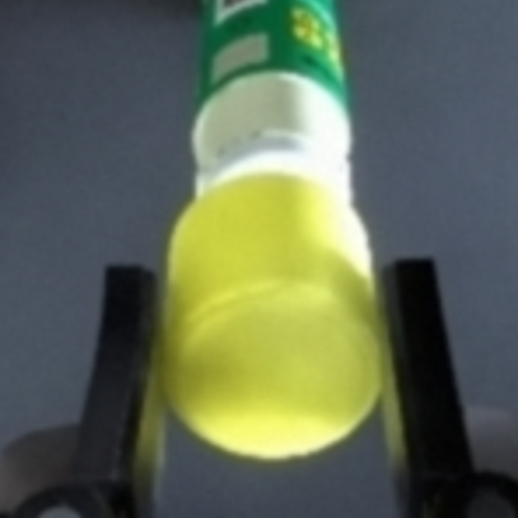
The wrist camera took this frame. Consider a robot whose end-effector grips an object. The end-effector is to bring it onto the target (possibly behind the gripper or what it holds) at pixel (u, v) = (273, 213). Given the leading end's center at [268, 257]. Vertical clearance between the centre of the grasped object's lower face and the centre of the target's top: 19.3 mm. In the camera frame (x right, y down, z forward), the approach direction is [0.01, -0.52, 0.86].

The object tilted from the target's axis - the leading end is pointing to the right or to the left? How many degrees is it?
left, 0.5 degrees
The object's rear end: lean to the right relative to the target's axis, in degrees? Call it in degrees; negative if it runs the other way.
0.5
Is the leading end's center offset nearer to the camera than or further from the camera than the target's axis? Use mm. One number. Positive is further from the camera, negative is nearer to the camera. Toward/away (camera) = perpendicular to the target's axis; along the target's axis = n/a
-4.4
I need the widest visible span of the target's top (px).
146 px
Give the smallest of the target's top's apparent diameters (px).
122 px
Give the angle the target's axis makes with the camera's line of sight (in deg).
32.6 degrees
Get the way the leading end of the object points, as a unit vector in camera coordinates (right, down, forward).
[0.00, -0.51, 0.86]
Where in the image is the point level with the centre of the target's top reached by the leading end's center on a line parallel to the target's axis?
[267, 192]
